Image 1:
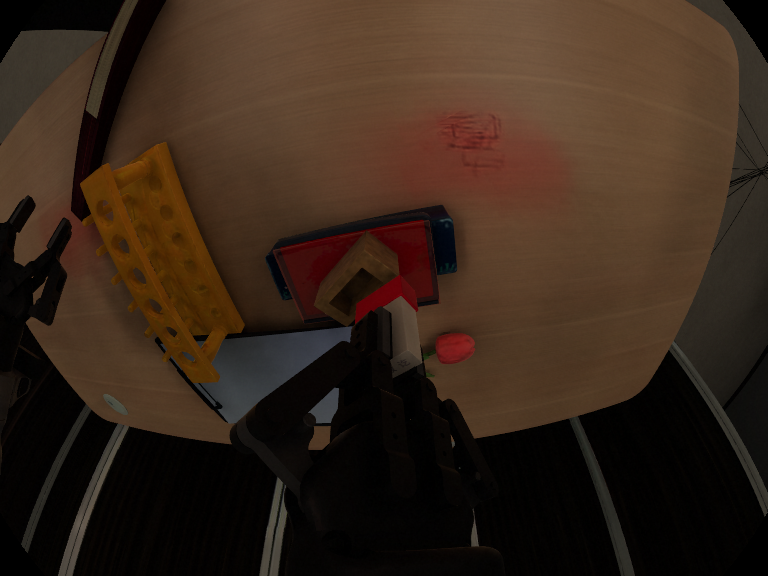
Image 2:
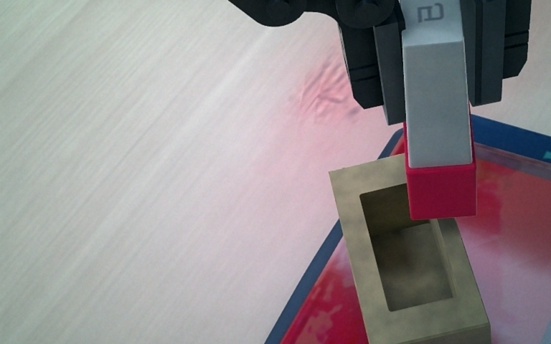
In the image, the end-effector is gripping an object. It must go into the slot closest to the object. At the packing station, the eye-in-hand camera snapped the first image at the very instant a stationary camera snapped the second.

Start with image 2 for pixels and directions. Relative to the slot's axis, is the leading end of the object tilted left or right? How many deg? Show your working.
Leading end at x=439, y=162
50 mm back along its center line: x=431, y=34
If it were straight, that would be at x=425, y=34
The difference has a component of 5.5 px right
At about 4.32 px/mm, that's 5.5 / 4.32 = 1.3 mm
Its tail end leans asin(1.3 / 50) = 1° that way, so its leading end points left
=> left, 1°
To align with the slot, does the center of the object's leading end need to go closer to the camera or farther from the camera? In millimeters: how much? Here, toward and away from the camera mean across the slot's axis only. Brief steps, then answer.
Image 2: leading end at x=439, y=162, slot at x=407, y=242
Image 1: leading end at x=385, y=297, slot at x=355, y=293
Let g be the gap along the axis, d the offset away from image 2's camera, and s the offset to the right in image 2
s ≈ 11.5 mm
In image 2 it looks 20.3 mm out along the axis: 0.54 g + 0.84 d - 0.03 s = 20.3
In image 1 it looks 0.2 mm out along the axis: 0.57 g - 0.63 d + 0.53 s = 0.2
Solving: g = 9.8 mm, d = 18.3 mm
=> closer, 18.3 mm
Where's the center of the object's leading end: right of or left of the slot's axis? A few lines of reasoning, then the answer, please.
Leading end at x=439, y=162, slot at x=407, y=242
Gap along the axis ≈ 10.0 mm
Pushed straight in, it lands at x=441, y=183
Its miss has a component of 41.8 px right
Scale that way ≈ 3.63 px/mm
Offset = 41.8 / 3.63 = 11.5 mm
=> right
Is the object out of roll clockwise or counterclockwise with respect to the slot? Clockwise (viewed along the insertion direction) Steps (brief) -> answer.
Across its leading end, its midline runs from x=407, y=164 to x=471, y=160
Matched to the slot, that would run from x=408, y=169 to x=470, y=155
So it's rolled about 11° clockwise
=> clockwise
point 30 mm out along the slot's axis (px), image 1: x=352, y=320
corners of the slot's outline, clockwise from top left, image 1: x=361, y=267, x=383, y=282, x=349, y=316, x=328, y=303
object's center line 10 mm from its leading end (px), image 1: x=385, y=306
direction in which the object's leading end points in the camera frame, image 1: [-0.02, -0.57, 0.82]
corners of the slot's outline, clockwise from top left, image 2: x=358, y=194, x=424, y=178, x=461, y=295, x=389, y=312
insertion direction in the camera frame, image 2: [0.19, 0.60, 0.78]
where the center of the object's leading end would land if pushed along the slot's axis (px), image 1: x=385, y=289
